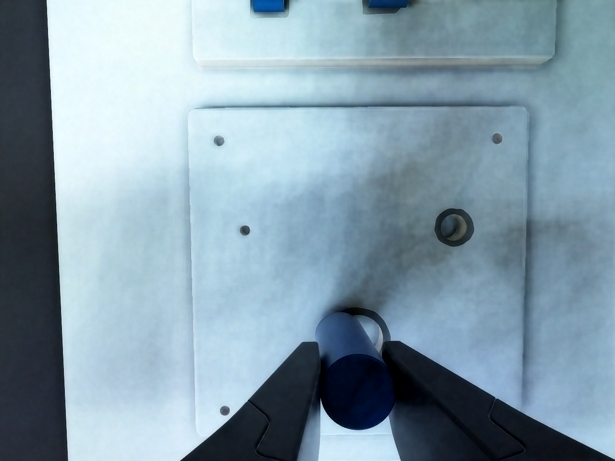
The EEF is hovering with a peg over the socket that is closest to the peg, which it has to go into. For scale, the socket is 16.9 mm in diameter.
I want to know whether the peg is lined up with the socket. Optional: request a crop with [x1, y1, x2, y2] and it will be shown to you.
[270, 270, 450, 450]
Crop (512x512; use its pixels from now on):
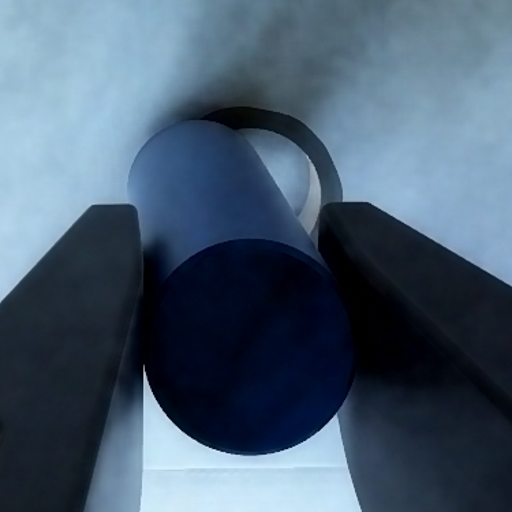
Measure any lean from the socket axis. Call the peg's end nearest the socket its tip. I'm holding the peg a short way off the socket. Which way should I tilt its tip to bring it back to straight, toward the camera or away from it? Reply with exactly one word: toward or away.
toward
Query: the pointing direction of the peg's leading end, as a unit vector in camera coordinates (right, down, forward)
[-0.01, 0.01, 1.00]
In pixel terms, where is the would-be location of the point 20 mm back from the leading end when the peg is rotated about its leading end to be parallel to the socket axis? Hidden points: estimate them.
[214, 253]
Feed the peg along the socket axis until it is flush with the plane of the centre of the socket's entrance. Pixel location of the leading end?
[194, 178]
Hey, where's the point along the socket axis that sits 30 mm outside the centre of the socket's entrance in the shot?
[290, 303]
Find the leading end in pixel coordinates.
[197, 189]
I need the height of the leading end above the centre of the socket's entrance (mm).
4
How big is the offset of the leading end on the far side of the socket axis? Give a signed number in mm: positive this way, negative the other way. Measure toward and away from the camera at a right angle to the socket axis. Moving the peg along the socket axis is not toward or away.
-4
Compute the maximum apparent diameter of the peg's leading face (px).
141
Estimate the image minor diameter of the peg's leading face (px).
139
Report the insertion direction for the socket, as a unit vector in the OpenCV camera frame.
[-0.01, -0.06, 1.00]
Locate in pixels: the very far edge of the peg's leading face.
[219, 256]
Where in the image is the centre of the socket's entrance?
[249, 199]
